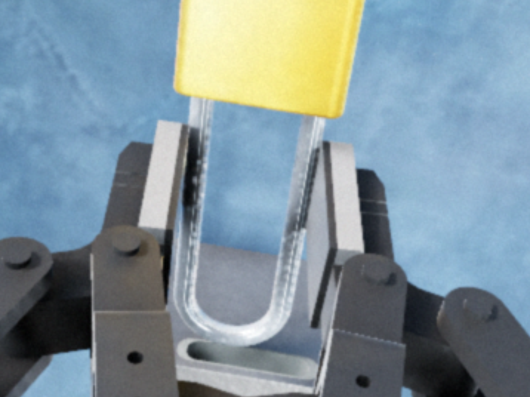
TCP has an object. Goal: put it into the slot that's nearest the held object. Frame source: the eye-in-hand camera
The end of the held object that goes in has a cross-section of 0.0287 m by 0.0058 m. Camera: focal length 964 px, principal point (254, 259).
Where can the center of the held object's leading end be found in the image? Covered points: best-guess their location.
(226, 343)
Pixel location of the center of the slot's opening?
(248, 358)
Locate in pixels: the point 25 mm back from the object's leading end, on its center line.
(237, 260)
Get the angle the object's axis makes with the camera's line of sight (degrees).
51
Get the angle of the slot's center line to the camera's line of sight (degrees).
50
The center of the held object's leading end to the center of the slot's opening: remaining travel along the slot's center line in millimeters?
2.1 mm
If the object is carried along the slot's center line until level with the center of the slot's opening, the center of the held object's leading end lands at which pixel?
(225, 349)
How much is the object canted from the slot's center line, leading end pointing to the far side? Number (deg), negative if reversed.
0
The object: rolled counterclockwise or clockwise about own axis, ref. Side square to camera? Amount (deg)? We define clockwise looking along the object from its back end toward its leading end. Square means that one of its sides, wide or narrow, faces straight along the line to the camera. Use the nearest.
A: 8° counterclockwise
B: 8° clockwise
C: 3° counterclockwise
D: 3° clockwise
D
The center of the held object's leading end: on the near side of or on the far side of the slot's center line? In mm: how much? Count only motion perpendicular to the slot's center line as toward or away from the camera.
1.8 mm to the far side
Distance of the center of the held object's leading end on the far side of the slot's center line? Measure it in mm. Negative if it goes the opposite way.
1.8
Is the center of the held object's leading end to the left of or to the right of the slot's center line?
left
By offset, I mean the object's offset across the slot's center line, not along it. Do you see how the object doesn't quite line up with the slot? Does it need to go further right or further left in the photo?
It needs to go further right.
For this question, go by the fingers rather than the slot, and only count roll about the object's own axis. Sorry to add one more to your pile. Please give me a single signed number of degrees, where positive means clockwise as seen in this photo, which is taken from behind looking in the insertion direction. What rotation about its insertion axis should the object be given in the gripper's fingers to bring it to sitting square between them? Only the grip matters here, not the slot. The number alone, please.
-6
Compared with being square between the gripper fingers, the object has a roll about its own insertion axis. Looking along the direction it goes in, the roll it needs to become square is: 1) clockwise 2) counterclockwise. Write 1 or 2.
2
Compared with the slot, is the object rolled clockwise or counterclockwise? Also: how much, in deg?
1° clockwise
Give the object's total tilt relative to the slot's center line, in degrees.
1
